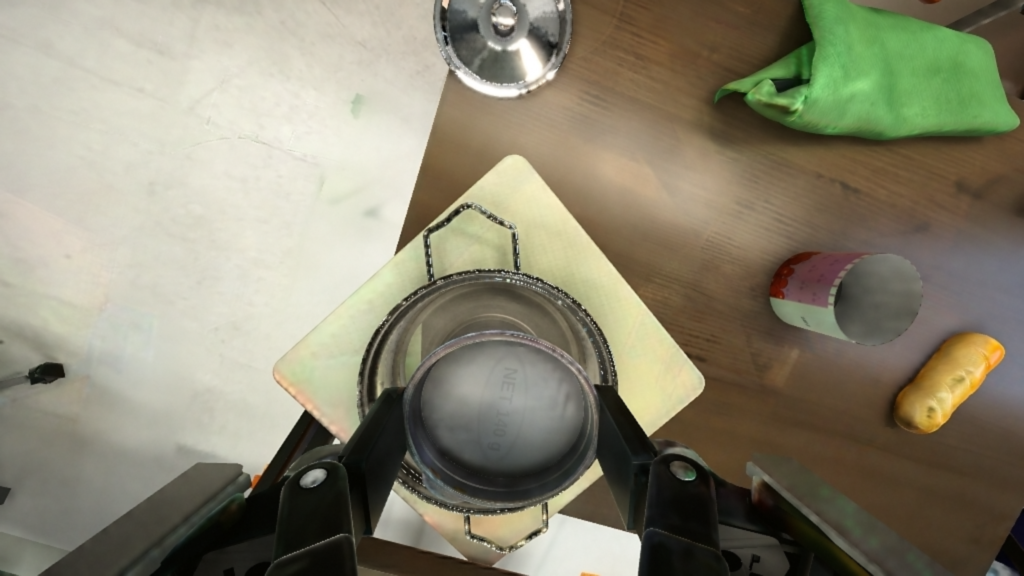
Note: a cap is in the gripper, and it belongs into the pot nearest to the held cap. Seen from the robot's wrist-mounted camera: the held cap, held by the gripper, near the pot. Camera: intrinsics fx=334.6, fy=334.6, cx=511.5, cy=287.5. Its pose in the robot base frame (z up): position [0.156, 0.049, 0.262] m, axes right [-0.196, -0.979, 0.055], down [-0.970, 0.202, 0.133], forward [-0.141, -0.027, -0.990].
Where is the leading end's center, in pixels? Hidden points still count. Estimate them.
(502, 410)

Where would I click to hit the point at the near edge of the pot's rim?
(487, 272)

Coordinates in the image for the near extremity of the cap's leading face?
(500, 332)

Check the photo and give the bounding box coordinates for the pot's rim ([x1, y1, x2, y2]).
[361, 274, 613, 511]

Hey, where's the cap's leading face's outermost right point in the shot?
(585, 412)

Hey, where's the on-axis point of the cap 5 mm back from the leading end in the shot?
(501, 419)

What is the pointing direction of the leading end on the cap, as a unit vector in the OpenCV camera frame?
[0.04, -0.25, 0.97]

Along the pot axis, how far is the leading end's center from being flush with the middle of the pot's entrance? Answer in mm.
10 mm

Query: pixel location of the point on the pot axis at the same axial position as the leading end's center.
(489, 411)

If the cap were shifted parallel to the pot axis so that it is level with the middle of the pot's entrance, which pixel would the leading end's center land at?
(501, 397)

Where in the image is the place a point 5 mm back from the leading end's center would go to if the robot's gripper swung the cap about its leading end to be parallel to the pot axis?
(502, 417)

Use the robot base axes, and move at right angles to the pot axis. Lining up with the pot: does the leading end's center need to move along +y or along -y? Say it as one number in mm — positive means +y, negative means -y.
4

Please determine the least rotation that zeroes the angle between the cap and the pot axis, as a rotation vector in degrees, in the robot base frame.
[7, 6, 0]

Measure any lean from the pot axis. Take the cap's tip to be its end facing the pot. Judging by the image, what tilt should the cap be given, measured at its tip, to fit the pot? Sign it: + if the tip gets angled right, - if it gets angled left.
-5°

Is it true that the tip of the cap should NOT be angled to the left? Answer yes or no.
no

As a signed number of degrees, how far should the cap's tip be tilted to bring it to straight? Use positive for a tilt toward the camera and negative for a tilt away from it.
-7°

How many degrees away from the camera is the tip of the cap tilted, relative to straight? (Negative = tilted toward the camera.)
-7°

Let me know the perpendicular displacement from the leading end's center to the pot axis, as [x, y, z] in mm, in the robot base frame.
[0.6, 4.3, 0.0]

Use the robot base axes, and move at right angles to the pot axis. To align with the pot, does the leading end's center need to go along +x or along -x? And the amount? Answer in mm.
1 mm +x

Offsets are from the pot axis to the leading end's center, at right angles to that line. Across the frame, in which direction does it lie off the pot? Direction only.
right
